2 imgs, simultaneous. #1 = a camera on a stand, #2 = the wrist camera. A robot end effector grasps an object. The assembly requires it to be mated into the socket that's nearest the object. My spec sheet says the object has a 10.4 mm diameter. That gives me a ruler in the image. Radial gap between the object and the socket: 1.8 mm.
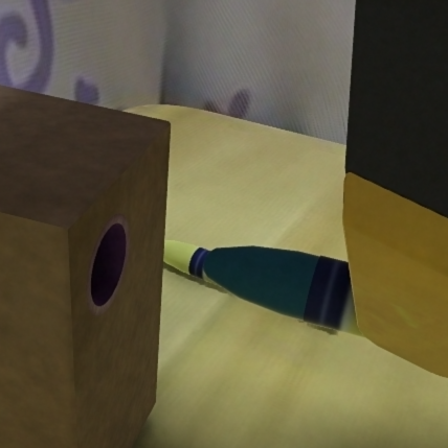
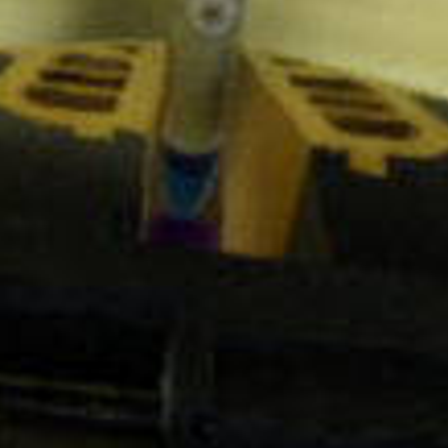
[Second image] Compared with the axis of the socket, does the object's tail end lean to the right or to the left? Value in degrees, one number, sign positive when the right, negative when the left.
1
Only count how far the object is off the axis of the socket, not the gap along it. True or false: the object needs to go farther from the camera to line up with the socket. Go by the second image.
True
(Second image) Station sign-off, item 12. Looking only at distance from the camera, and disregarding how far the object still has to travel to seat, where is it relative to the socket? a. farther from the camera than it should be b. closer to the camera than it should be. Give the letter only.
b
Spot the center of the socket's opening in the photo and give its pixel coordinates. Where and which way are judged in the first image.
(109, 265)
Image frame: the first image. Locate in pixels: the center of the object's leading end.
(206, 261)
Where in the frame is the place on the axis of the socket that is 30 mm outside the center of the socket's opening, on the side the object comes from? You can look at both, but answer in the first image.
(288, 310)
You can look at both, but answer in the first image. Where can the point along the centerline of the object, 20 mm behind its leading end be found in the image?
(332, 293)
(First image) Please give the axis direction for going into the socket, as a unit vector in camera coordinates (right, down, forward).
[-0.96, -0.24, 0.16]
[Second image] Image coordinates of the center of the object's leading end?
(181, 212)
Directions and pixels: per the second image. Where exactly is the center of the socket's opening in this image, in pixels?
(177, 242)
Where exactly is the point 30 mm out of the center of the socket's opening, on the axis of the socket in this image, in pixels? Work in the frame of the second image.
(188, 142)
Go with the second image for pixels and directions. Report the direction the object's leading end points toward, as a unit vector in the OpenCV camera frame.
[-0.07, 0.69, 0.72]
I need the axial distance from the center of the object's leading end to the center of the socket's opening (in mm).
16 mm
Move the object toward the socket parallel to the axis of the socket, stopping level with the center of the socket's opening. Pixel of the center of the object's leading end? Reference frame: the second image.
(176, 262)
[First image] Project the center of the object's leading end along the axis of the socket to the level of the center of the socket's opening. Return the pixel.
(110, 238)
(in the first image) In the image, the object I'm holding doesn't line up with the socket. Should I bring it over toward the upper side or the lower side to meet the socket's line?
lower
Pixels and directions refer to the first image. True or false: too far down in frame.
False
